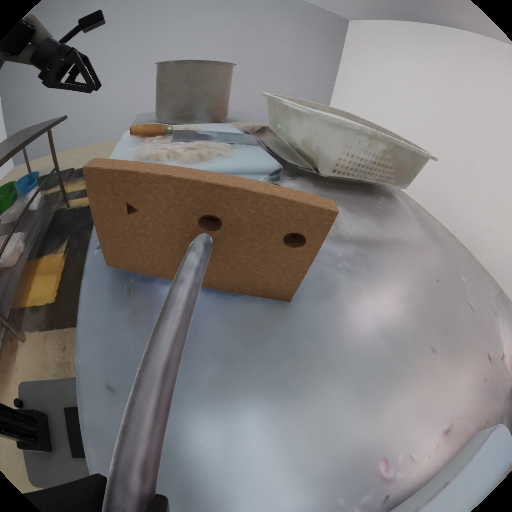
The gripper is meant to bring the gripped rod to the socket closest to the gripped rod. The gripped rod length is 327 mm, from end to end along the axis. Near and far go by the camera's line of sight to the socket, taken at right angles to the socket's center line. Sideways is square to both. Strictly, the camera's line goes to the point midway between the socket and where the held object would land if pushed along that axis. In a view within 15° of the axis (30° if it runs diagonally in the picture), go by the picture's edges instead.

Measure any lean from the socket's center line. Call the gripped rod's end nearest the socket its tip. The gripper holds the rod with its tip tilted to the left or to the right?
The tip is tilted to the right.
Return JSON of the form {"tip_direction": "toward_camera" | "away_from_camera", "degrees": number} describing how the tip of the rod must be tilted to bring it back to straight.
{"tip_direction": "toward_camera", "degrees": 7}
